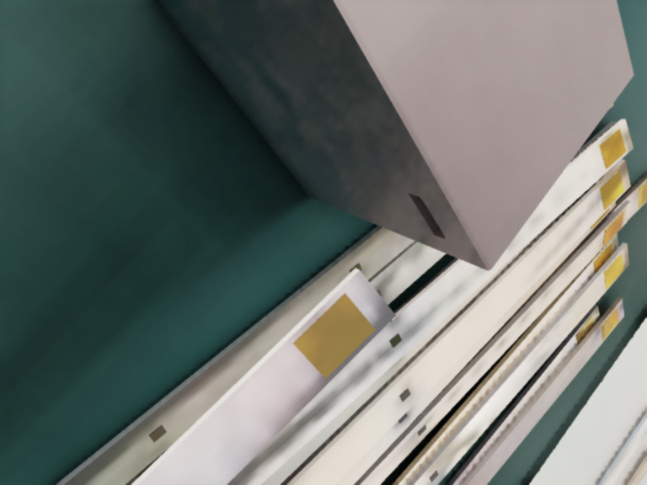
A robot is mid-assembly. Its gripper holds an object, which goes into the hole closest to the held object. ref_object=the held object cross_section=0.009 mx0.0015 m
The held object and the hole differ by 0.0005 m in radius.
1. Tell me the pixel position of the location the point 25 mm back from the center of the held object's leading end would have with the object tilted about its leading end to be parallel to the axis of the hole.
(259, 442)
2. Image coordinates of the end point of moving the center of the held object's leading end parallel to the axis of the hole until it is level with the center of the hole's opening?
(435, 216)
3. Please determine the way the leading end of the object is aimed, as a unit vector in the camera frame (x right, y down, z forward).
[0.72, -0.68, 0.17]
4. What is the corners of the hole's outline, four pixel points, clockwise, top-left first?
(407, 193), (421, 197), (447, 240), (434, 234)
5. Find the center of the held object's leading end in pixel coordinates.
(376, 292)
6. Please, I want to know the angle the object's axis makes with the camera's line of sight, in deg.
80°
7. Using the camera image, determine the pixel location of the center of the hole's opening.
(428, 217)
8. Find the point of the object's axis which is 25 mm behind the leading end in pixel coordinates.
(241, 424)
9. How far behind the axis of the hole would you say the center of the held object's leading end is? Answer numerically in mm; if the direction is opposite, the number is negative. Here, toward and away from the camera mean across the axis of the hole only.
-2.1
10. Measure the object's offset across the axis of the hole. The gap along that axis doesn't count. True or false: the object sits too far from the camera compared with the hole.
False
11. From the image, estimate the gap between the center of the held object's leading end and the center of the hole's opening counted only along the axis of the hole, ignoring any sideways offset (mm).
13.9 mm
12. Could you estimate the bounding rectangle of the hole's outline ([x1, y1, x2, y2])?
[407, 193, 447, 240]
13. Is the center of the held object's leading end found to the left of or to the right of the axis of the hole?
Right
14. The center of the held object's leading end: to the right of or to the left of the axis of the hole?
Right
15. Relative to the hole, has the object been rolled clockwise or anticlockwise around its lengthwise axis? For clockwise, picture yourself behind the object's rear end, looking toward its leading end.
Anticlockwise
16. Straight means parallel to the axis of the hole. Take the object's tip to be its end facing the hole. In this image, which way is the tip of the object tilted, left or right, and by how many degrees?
Right, 8 degrees
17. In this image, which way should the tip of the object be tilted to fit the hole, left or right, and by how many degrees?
Left, 8 degrees
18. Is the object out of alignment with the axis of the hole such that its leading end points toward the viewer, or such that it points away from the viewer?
Toward
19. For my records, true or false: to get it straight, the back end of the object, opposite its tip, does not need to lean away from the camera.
True
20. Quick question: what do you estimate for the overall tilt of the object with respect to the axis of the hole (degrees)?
8°
